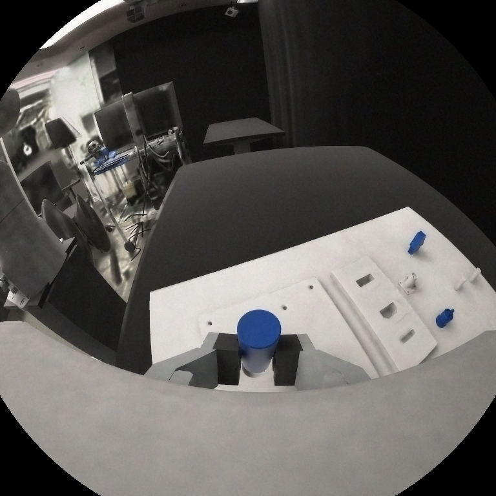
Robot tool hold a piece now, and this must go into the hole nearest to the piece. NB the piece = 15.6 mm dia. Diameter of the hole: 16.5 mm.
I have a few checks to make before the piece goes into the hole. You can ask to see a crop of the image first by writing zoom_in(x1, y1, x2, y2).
zoom_in(200, 310, 300, 410)
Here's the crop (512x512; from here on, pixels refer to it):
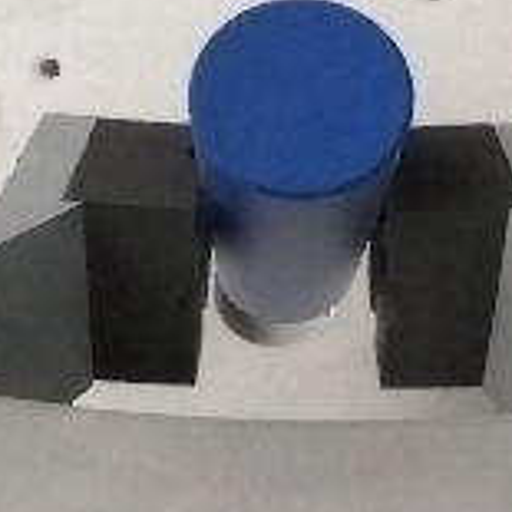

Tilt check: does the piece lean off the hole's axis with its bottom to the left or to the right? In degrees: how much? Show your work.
Bottom at (286, 258)
30 mm back along its center line: (294, 177)
If it were straight, that would be at (256, 176)
The difference has a component of 37.1 px to the right
At about 11.85 px/mm, that's 37.1 / 11.85 = 3.1 mm
Its top leans asin(3.1 / 30) = 6° that way, so its bottom points to the left
So: 6 degrees left

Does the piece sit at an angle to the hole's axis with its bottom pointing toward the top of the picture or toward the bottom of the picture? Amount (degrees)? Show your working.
Bottom at (286, 258)
30 mm back along its center line: (294, 177)
If it were straight, that would be at (256, 176)
The difference has a component of 2.1 px toward the bottom of the picture
At about 10.82 px/mm, that's 2.1 / 10.82 = 0.2 mm
Its top leans asin(0.2 / 30) = 0° that way
So: 0 degrees

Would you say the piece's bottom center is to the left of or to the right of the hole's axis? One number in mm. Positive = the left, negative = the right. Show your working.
Bottom at (286, 258), hole at (275, 288)
Gap along the axis ≈ 27.7 mm
Pushed straight in, it lands at (303, 305)
Its miss has a component of 27.3 px to the right
Scale that way ≈ 7.43 px/mm
Offset = 27.3 / 7.43 = 3.7 mm
So: -3.7

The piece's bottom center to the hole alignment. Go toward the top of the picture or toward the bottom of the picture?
Up

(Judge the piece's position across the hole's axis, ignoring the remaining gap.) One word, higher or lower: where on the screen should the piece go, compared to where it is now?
higher
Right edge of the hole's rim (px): (337, 285)
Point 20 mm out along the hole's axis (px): (260, 254)
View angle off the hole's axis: 13 degrees
